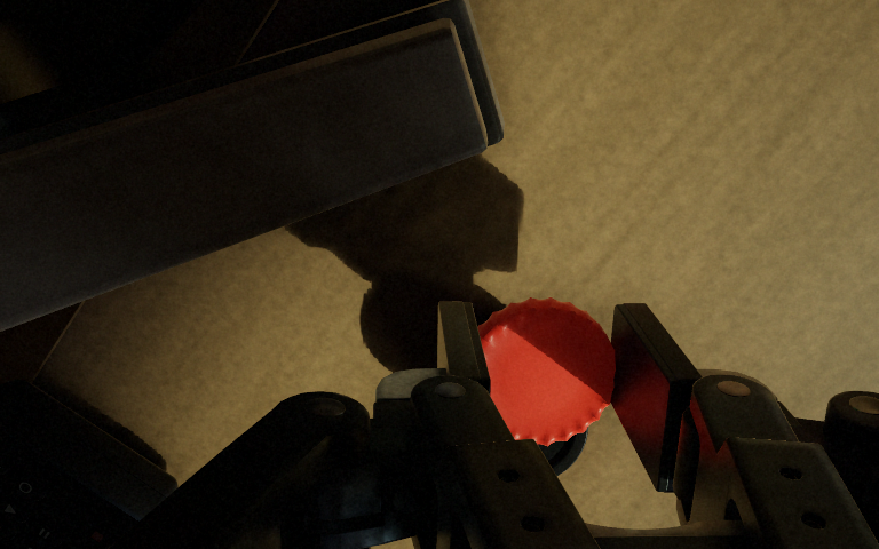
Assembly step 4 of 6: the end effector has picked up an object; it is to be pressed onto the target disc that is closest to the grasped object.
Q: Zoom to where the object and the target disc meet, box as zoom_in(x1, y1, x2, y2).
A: zoom_in(300, 109, 740, 549)
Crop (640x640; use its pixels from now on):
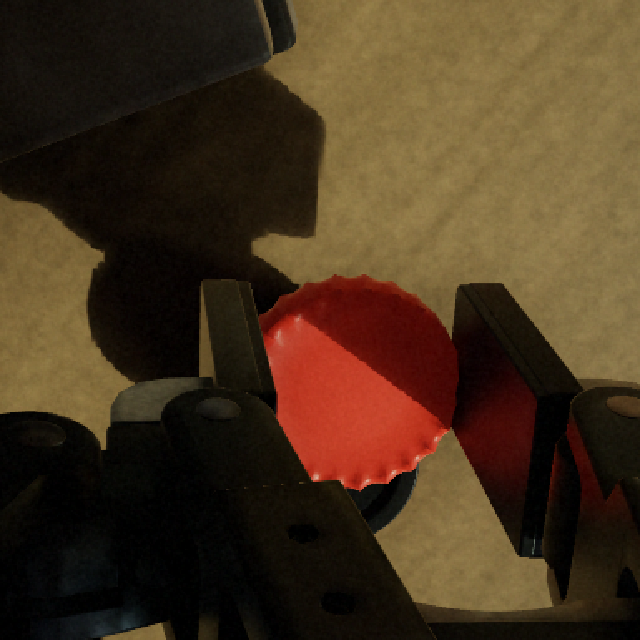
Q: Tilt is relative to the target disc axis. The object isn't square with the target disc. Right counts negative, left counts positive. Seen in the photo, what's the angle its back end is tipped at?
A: -7.8°
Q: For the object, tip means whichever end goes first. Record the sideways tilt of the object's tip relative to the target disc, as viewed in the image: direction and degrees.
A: Left, 7.8°
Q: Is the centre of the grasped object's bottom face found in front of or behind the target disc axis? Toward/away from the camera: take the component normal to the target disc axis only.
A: In front
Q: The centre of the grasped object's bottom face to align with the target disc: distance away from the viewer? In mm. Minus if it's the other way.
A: 17.9
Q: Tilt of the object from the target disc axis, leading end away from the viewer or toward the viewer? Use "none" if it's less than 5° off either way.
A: none
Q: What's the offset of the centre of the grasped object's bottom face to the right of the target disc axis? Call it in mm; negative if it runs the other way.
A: 4.7
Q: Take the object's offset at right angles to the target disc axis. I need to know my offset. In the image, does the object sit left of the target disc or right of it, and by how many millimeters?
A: Right of it, 4.7 mm
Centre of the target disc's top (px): (315, 464)
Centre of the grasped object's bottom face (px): (343, 374)
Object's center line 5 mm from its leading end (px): (349, 389)
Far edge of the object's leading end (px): (346, 469)
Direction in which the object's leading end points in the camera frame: [-0.05, -0.34, 0.94]
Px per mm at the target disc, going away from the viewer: 5.5
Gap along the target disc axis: 4.2 mm
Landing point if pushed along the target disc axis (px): (343, 360)
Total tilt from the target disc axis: 8.1°
